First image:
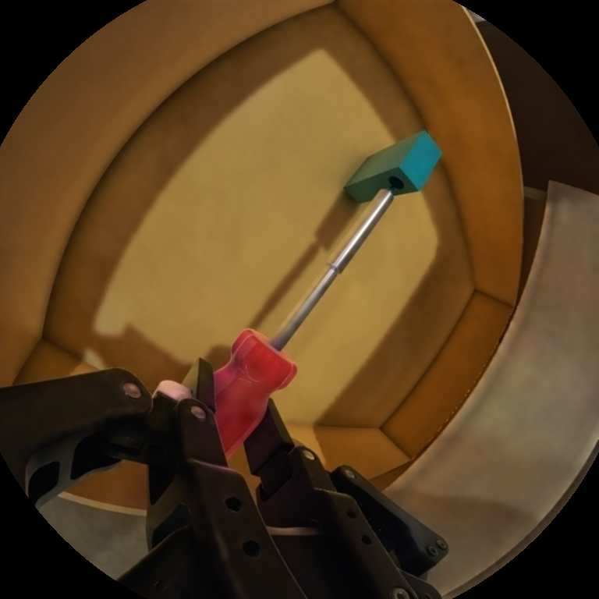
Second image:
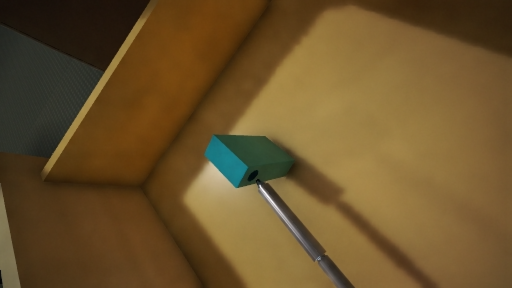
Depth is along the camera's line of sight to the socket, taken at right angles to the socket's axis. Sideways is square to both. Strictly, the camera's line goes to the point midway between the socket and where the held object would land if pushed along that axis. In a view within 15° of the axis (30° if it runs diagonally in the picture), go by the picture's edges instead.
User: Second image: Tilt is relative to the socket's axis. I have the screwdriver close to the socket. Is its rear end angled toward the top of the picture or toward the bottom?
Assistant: Bottom
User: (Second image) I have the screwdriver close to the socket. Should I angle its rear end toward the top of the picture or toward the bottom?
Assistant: Top
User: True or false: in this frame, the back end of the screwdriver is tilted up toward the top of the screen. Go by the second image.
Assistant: False
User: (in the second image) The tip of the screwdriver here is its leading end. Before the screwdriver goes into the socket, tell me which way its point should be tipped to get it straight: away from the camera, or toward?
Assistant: Toward
